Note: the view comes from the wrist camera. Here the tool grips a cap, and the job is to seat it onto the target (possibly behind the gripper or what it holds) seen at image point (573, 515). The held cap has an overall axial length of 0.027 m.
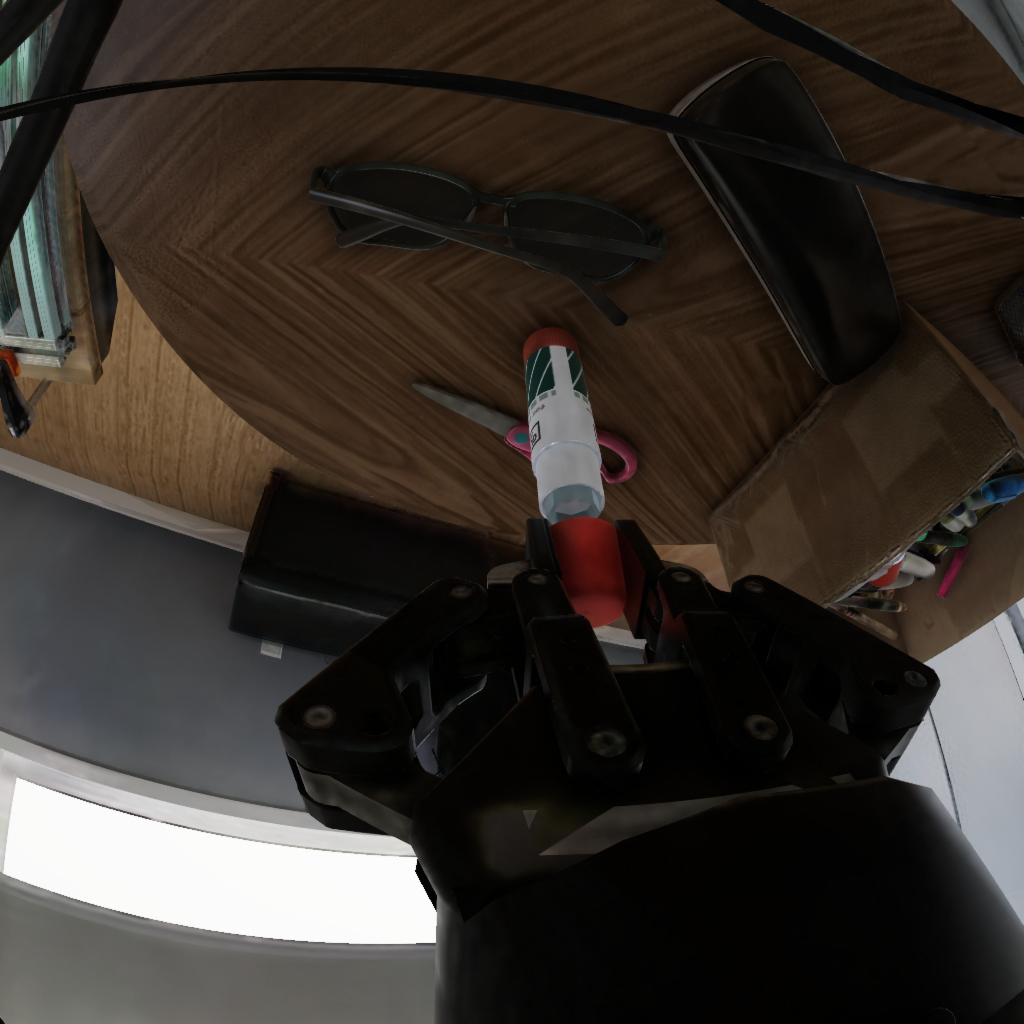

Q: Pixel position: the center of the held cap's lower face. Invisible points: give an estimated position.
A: [578, 541]
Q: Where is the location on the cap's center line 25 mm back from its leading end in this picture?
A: [586, 607]
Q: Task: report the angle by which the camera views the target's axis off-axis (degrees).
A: 52.4°
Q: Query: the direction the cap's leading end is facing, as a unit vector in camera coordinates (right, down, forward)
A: [-0.03, -0.78, 0.63]
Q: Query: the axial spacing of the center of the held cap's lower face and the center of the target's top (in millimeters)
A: 12.9 mm
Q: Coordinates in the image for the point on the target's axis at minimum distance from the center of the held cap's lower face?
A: [577, 545]
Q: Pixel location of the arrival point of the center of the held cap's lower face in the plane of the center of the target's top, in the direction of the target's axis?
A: [574, 510]
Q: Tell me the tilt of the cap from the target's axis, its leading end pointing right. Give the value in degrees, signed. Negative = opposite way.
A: -0.1
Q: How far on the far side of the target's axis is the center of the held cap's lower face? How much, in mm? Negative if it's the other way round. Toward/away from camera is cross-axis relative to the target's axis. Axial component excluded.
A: -2.6
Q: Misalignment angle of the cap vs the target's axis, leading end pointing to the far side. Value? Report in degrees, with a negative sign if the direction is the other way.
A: 0.3
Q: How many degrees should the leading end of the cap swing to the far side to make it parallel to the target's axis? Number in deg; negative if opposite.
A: -0.3
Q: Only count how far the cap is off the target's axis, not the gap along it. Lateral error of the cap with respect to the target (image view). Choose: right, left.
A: Right
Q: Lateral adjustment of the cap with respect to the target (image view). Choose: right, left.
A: Left
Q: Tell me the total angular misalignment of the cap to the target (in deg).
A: 0.3°
